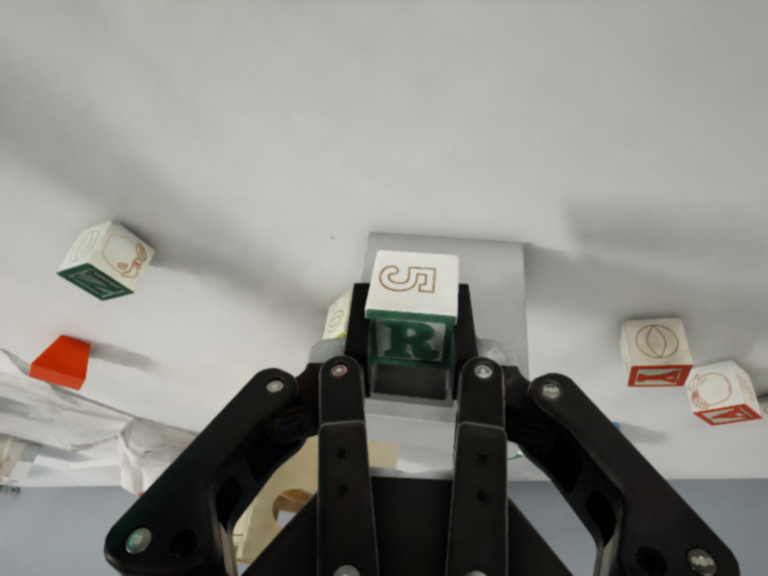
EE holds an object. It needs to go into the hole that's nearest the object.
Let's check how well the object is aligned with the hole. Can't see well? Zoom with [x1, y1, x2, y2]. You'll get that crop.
[300, 240, 500, 440]
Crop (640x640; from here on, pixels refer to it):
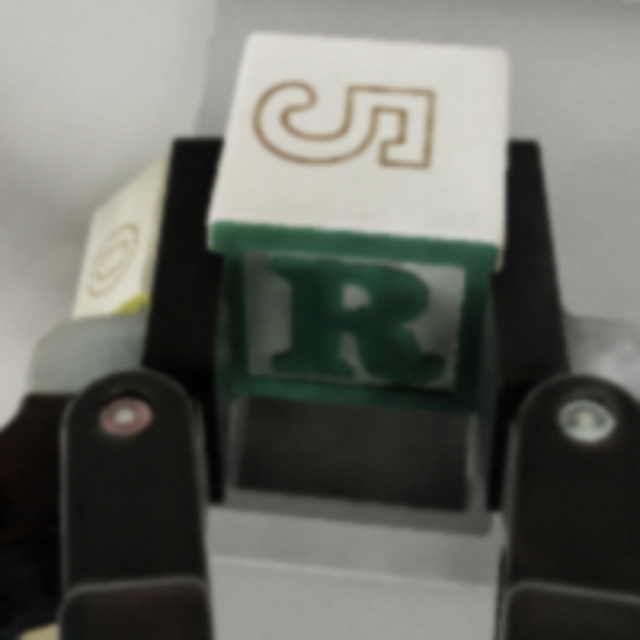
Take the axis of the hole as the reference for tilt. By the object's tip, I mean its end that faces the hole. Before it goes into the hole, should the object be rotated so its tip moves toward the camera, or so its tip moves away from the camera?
It should be rotated so its tip moves away from the camera.
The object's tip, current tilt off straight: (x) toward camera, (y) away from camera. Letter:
x
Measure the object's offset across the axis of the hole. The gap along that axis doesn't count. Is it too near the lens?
No
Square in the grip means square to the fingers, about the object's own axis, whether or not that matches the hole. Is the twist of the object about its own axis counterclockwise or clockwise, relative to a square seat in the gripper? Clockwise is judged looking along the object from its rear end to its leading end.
Clockwise
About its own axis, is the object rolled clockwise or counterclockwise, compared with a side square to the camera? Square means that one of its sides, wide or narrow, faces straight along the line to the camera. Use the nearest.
Clockwise
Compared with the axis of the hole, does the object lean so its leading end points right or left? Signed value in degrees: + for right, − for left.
0
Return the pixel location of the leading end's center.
(360, 306)
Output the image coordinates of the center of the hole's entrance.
(357, 388)
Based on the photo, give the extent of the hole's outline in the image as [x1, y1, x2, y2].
[224, 275, 481, 513]
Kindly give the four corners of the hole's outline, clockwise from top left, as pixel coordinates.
(255, 275), (481, 296), (469, 513), (224, 487)
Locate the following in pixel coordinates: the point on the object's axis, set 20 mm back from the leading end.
(363, 193)
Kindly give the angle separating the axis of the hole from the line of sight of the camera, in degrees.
25
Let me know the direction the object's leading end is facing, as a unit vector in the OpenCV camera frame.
[0.03, 0.71, 0.70]
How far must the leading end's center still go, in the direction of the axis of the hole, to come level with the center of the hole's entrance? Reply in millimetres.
20 mm
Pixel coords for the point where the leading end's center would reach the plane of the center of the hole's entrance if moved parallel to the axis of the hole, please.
(358, 375)
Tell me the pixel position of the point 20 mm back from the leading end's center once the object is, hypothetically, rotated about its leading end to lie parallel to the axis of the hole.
(362, 221)
